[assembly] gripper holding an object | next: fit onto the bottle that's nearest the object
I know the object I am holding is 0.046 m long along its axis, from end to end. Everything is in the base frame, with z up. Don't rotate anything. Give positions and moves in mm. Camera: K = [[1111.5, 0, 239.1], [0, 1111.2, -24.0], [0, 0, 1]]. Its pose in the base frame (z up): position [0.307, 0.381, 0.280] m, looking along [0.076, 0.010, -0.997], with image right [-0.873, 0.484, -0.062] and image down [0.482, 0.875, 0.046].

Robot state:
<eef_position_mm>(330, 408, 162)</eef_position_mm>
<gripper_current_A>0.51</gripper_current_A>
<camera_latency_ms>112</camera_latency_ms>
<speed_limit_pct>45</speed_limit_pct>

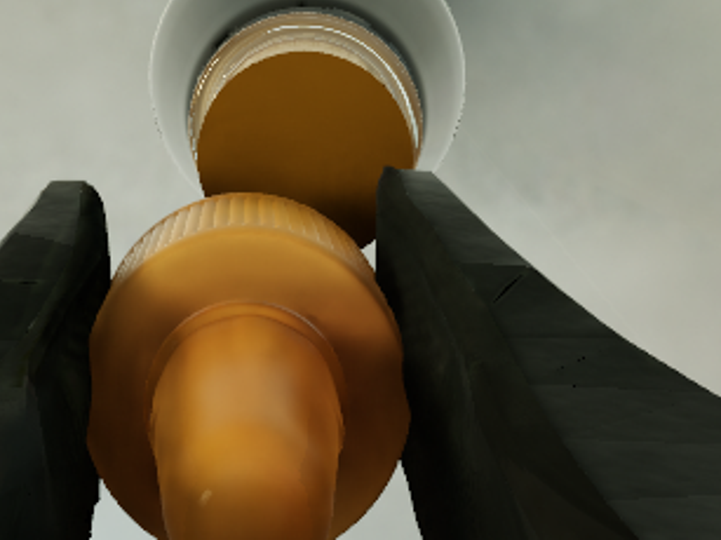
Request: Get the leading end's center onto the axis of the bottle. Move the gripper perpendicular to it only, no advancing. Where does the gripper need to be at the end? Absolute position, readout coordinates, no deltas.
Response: (317, 397, 162)
